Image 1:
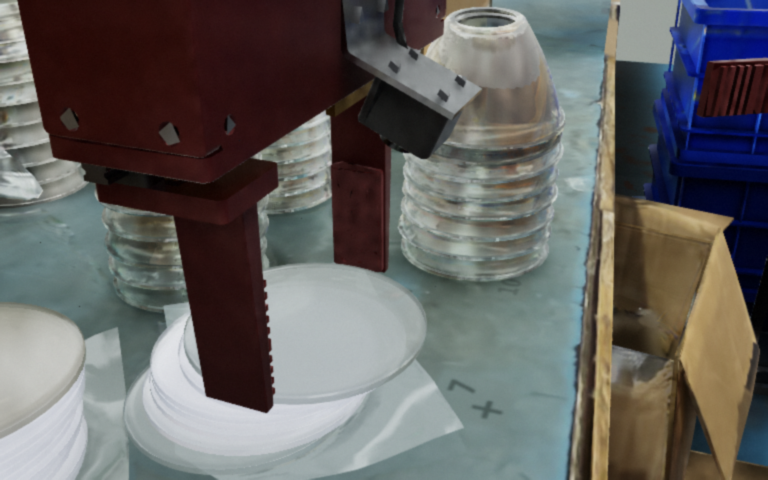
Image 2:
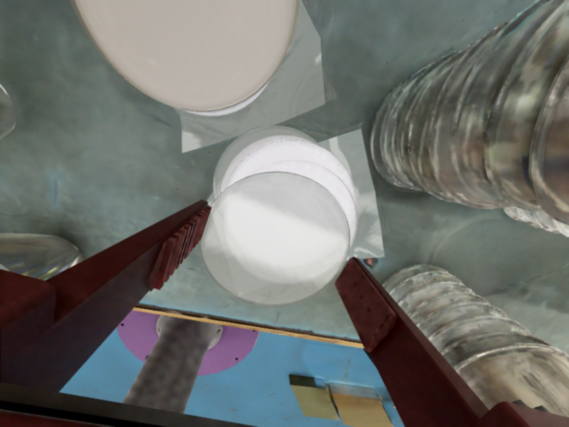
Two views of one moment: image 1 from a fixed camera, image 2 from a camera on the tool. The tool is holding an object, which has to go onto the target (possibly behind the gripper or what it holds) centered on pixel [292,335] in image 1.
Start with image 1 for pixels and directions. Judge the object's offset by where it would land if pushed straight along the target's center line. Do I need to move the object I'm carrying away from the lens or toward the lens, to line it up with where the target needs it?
I need to move it away from the lens.

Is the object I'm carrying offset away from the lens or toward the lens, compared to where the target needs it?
It's offset toward the lens.

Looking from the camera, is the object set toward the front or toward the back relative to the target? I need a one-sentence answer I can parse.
It is set toward the front.

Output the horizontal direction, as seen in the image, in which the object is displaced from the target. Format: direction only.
right
